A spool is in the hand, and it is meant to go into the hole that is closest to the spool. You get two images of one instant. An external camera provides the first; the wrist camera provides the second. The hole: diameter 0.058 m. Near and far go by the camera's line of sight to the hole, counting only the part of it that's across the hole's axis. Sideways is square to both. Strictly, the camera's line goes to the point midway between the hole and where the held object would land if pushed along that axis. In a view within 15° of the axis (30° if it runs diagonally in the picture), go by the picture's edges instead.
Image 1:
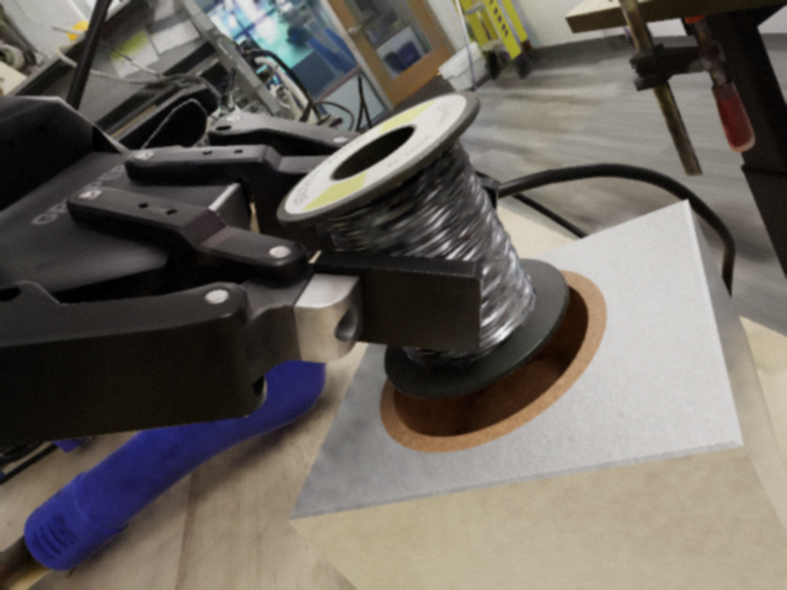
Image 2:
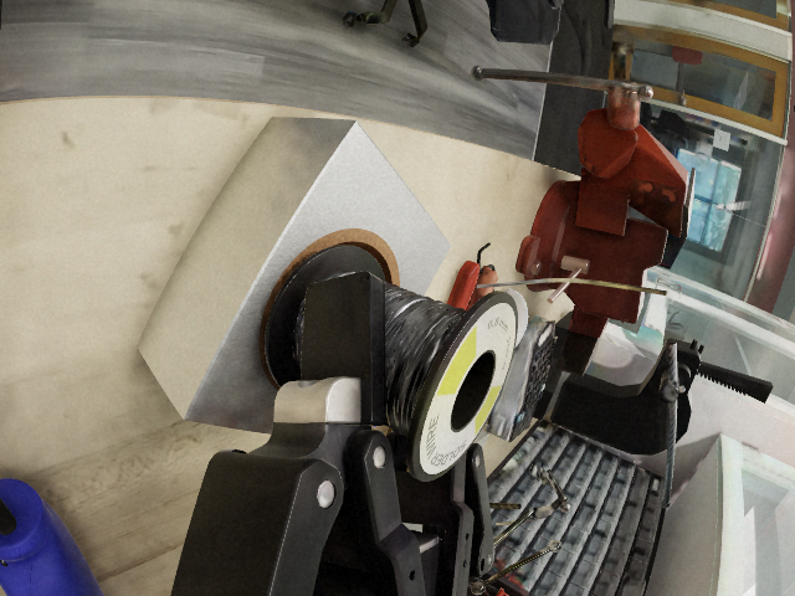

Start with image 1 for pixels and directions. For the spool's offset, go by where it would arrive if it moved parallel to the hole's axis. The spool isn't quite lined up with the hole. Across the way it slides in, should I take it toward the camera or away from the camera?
toward
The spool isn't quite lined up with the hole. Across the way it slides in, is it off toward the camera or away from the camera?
away
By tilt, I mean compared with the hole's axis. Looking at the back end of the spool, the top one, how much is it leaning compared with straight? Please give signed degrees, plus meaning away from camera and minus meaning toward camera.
-2°
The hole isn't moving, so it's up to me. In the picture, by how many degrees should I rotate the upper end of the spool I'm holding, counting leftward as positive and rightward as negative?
3°
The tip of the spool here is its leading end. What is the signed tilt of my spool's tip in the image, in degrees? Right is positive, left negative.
-3°
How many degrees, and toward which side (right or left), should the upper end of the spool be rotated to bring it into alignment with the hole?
3° to the left
